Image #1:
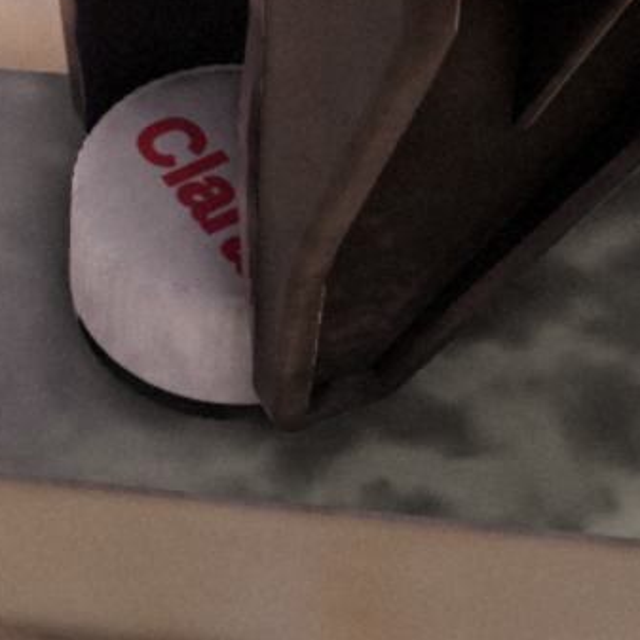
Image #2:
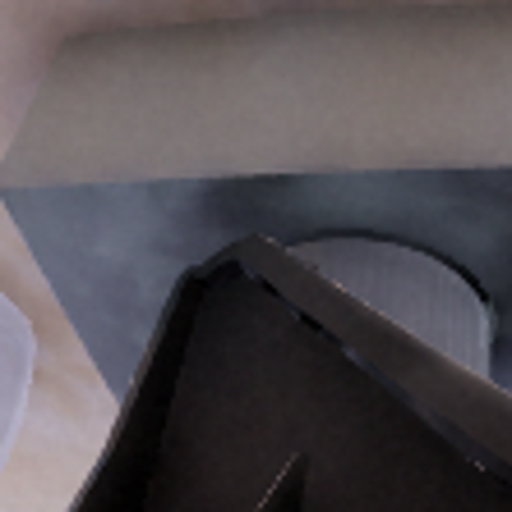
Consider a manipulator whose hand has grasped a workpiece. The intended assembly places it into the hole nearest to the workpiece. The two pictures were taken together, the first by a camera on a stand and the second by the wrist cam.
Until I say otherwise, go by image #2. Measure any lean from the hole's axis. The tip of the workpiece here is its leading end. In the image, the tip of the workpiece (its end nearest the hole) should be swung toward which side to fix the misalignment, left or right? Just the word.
right
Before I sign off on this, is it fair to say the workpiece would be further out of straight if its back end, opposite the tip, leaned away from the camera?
No
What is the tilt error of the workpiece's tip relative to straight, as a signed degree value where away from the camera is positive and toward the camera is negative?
+3.6°
